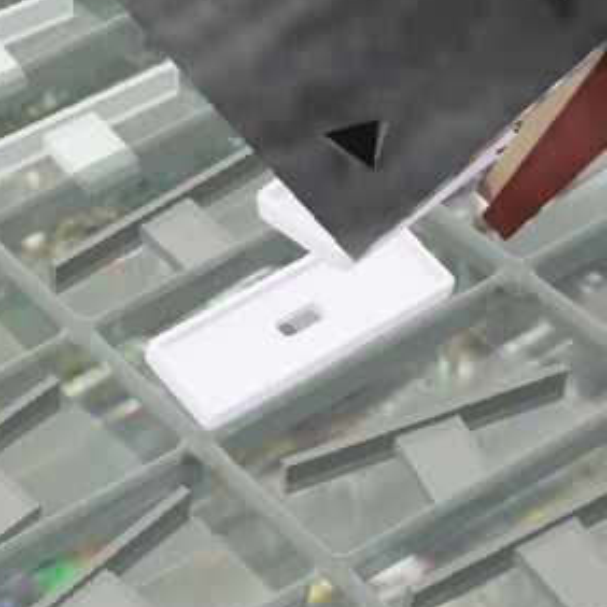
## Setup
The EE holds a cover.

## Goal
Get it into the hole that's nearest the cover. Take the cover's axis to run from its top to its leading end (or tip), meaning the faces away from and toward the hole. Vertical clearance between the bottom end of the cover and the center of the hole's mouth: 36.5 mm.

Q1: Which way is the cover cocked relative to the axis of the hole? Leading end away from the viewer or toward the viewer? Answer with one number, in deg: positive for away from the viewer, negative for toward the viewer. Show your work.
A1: If it were straight, the cover would be seen about 51° from end-on
It's seen about 44° from end-on
Its top leans 51 - 44 = 7° toward the viewer, so its leading end points away from the viewer
=> 7
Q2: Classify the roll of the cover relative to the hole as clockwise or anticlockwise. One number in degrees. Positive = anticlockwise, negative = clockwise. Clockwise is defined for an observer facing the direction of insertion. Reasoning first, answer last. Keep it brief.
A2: Across its leading end, its midline runs from (385, 118) to (477, 176)
Matched to the hole, that would run from (391, 114) to (472, 180)
So it's rolled about 7° anticlockwise
=> 7
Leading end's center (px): (431, 146)
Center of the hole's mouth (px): (429, 409)
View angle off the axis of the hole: 45°
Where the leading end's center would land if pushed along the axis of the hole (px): (433, 411)
